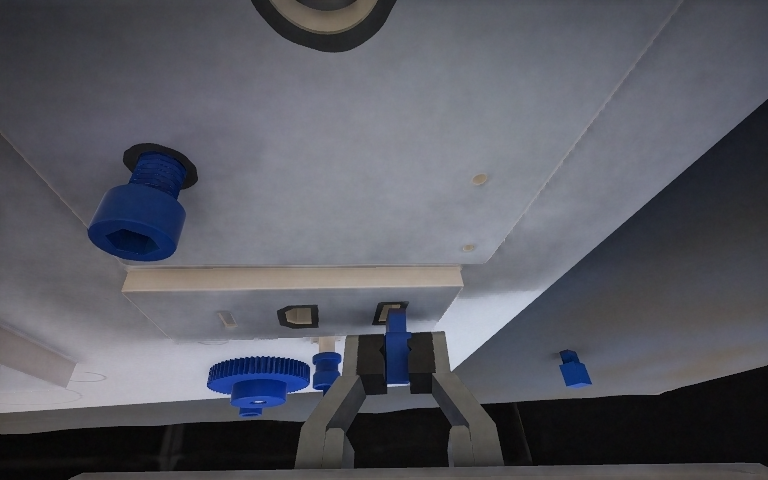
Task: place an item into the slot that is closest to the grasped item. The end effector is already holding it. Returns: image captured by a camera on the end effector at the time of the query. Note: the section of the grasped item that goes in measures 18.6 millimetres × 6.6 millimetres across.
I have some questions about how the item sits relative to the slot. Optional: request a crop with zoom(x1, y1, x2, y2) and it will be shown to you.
zoom(330, 260, 480, 410)
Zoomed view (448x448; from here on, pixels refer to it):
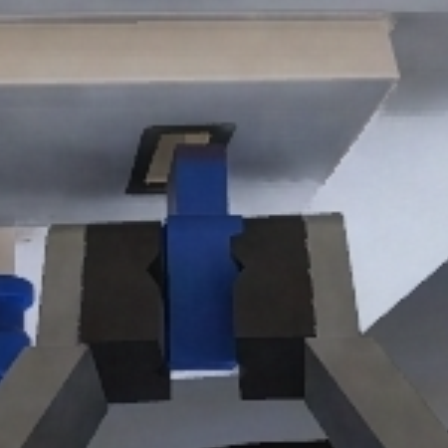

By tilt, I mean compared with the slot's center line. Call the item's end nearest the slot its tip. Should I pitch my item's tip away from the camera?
Yes.

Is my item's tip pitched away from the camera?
No.

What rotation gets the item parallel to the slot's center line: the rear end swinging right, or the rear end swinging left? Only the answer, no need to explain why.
Right

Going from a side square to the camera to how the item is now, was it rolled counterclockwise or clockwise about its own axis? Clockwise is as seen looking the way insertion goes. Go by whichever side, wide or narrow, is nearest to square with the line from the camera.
Clockwise

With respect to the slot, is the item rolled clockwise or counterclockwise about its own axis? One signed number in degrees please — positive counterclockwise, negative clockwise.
5

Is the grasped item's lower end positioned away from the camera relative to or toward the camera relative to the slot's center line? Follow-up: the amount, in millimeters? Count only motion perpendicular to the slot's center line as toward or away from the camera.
Toward, 2.1 mm

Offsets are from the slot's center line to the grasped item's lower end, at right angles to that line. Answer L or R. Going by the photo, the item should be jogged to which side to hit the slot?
L

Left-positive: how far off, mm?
-2.3 mm

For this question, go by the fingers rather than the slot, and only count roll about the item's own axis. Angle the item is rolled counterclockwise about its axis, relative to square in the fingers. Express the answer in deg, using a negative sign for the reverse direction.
-9

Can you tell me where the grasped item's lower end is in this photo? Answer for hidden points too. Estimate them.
(194, 165)

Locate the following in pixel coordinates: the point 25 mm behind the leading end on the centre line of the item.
(201, 358)

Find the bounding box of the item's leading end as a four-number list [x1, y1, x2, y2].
[165, 144, 225, 183]

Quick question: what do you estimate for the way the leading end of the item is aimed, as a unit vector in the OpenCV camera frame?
[-0.02, -0.87, 0.49]

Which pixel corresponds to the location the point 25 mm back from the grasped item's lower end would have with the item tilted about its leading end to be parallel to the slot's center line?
(216, 354)

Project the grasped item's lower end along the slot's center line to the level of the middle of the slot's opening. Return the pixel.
(192, 154)

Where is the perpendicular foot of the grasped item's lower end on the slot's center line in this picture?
(178, 172)

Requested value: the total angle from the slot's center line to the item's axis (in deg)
7°
